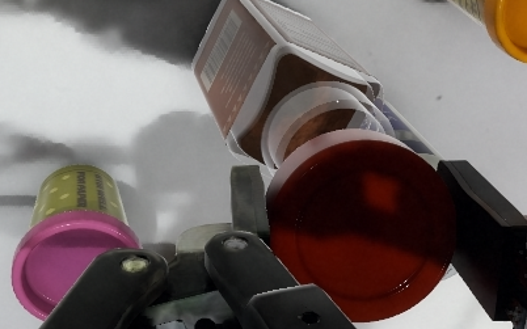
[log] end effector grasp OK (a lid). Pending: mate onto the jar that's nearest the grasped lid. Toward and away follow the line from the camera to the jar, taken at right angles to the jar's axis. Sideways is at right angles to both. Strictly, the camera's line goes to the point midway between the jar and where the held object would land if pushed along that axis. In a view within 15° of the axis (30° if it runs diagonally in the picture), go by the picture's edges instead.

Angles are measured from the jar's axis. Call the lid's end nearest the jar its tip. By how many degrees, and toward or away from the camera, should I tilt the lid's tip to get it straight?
19 degrees, toward the camera.

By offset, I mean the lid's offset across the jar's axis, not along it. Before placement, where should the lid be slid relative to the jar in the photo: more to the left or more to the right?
It should be slid more to the right.

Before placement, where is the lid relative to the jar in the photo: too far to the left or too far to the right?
It's too far to the left.

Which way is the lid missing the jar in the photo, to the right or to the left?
It's missing it to the left.

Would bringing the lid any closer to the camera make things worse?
Yes

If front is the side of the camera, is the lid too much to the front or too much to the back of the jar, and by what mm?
Too much to the front, 6.8 mm.
